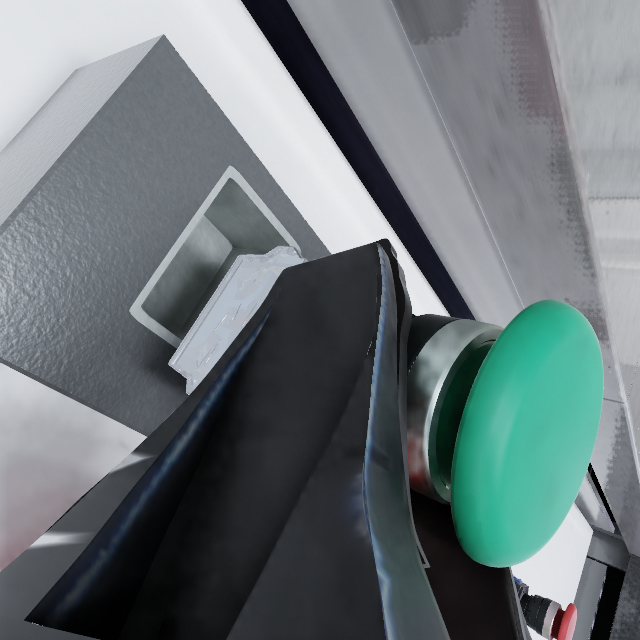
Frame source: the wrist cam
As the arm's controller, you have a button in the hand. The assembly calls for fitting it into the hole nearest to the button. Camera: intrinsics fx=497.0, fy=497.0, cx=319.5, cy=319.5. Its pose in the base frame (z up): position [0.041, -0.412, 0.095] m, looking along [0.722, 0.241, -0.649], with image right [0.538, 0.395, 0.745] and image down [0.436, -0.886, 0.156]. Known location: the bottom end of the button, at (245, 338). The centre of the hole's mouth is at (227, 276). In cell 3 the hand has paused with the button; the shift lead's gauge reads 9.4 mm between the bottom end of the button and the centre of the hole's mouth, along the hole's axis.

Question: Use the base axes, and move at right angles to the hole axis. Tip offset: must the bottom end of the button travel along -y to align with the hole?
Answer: No
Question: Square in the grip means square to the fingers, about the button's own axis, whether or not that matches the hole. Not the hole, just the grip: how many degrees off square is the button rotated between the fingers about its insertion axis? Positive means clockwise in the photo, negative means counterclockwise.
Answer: -5.6°
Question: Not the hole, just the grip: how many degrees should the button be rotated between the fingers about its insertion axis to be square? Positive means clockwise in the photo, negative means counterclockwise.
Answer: 5.6°
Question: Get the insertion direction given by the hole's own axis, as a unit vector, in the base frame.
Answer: [0.00, 0.00, -1.00]
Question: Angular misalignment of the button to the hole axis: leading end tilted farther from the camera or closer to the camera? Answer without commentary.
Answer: Farther
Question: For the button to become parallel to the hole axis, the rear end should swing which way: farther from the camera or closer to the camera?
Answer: Farther
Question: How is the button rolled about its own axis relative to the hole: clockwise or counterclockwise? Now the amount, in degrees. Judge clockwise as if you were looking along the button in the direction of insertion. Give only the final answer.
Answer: Counterclockwise, 1.3°
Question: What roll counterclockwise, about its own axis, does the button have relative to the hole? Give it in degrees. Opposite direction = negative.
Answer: +1.3
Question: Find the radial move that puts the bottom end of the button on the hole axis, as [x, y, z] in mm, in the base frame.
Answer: [-6.1, 12.7, 0.0]
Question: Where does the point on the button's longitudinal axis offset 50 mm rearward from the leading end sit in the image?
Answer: (411, 392)
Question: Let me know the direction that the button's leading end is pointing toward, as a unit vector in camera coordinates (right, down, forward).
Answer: [-0.67, -0.16, 0.72]
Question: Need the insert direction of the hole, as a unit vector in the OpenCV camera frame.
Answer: [-0.74, -0.16, 0.65]
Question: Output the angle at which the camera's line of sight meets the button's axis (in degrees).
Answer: 36.1°
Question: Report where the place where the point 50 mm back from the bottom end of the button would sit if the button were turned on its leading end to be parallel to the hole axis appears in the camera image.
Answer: (428, 389)
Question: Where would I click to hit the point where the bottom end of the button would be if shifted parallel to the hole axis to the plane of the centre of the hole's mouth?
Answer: (221, 331)
